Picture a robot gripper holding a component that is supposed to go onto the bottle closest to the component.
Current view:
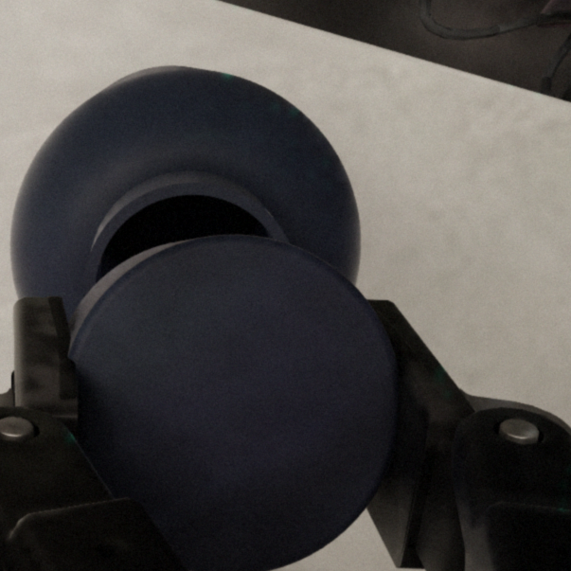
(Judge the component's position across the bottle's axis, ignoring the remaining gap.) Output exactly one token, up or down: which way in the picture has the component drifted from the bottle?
down
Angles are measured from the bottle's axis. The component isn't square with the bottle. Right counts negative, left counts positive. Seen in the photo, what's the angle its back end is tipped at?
-6°
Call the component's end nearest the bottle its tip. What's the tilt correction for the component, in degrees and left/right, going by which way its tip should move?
6° right
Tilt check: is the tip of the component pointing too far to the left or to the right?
left
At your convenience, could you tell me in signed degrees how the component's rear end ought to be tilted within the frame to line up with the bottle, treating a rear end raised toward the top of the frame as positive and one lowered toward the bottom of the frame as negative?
-10°
